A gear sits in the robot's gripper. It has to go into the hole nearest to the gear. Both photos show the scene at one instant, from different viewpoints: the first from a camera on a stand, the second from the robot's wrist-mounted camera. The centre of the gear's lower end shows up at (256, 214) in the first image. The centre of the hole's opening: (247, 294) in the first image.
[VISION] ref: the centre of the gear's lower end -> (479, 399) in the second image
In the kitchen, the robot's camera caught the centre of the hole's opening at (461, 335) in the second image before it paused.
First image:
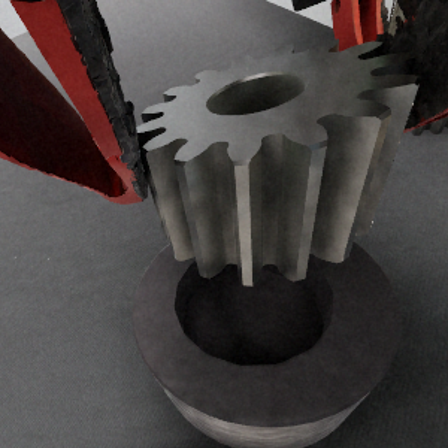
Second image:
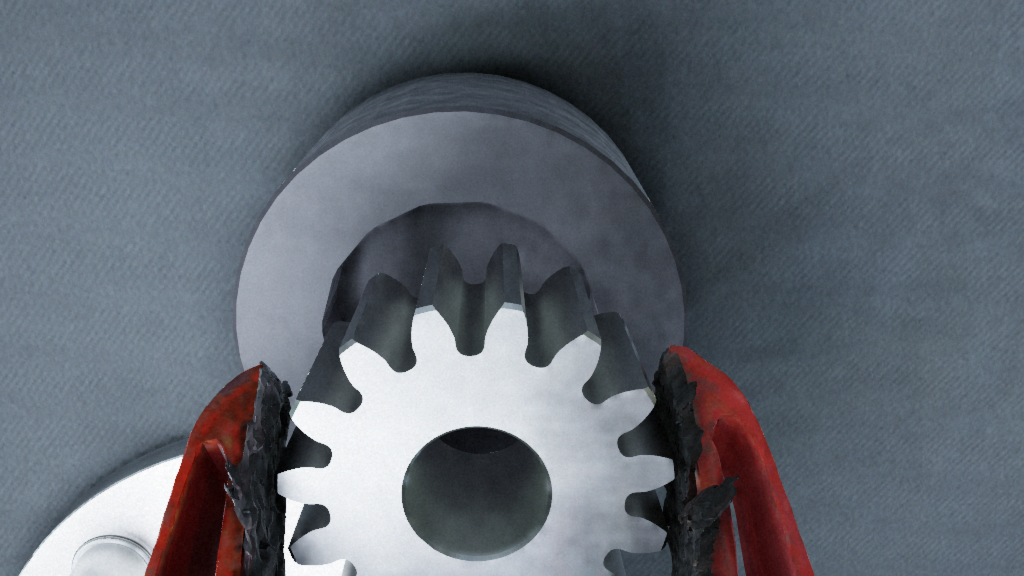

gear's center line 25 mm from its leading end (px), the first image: (254, 93)
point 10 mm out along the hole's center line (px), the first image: (246, 273)
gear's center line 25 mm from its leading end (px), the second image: (477, 494)
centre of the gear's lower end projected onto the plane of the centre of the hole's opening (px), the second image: (482, 320)
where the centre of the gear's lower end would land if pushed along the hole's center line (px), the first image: (256, 285)
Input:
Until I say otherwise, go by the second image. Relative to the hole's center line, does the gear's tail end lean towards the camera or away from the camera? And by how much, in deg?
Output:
towards, 3 degrees
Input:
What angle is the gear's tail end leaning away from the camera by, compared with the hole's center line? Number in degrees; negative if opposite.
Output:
-3
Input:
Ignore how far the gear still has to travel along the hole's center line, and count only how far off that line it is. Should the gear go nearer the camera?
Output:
No
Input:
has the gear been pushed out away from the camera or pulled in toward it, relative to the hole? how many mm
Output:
pulled in toward the camera, 3 mm
